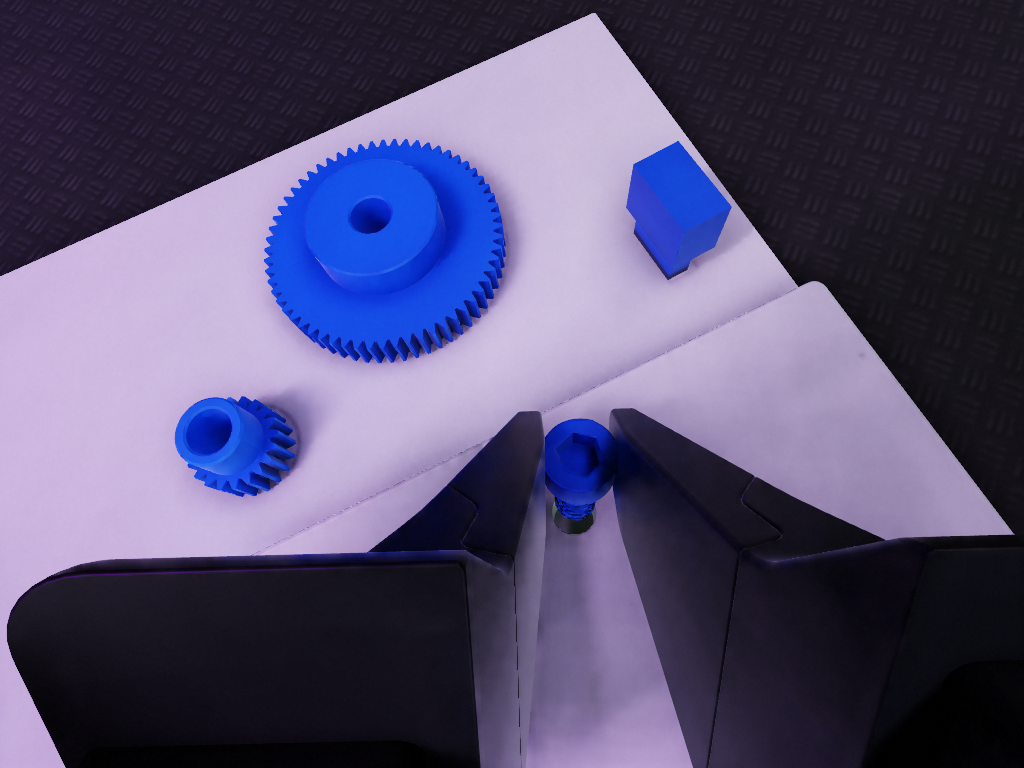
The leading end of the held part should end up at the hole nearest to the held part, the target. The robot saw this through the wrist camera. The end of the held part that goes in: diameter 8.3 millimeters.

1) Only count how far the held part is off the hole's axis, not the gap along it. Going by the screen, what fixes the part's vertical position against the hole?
Bring it lower
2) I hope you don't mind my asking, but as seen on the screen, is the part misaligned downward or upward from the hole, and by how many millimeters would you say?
Upward, 1.9 mm
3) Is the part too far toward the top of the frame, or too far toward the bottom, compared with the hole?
Too far toward the top
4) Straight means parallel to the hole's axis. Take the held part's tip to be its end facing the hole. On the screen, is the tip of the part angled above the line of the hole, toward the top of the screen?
No
